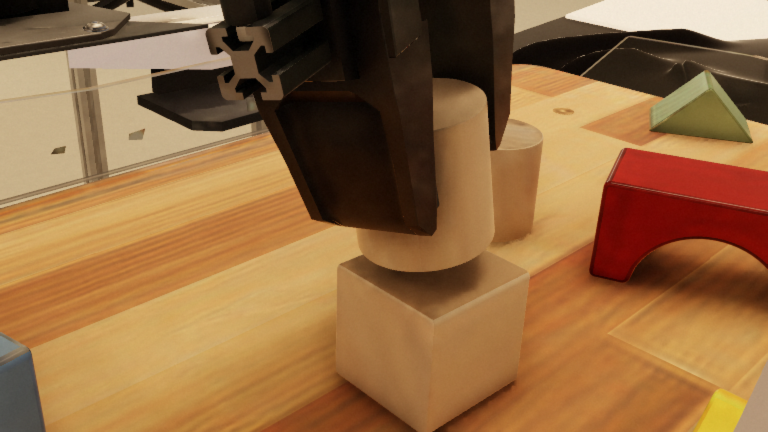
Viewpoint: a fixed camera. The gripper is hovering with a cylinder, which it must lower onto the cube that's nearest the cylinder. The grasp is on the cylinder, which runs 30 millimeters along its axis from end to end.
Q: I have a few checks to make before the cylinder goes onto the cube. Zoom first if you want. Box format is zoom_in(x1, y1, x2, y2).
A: zoom_in(220, 60, 580, 420)
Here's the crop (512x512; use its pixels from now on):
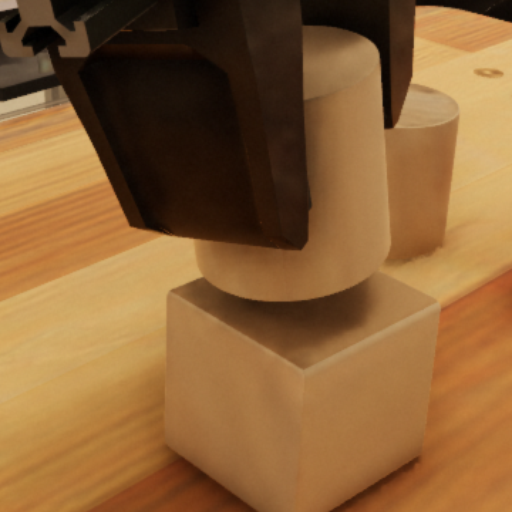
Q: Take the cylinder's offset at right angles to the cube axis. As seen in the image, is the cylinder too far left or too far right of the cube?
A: Too far left
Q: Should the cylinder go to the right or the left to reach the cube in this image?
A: The right
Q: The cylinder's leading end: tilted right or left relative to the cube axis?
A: right
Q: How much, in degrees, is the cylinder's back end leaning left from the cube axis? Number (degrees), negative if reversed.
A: 8.1
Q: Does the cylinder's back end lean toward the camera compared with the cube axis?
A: yes
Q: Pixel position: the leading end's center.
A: x=292, y=248
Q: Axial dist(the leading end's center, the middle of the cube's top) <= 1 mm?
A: no
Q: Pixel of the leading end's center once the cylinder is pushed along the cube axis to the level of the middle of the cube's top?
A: x=290, y=286
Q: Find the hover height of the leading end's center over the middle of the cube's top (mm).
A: 6.5
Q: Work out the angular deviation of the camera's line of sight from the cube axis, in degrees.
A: 60.6
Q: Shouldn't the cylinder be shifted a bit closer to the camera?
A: Yes
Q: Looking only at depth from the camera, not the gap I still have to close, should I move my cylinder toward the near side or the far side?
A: Toward the near side.
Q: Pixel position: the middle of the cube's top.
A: x=303, y=293
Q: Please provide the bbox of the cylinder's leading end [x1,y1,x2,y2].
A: [197, 201, 390, 302]
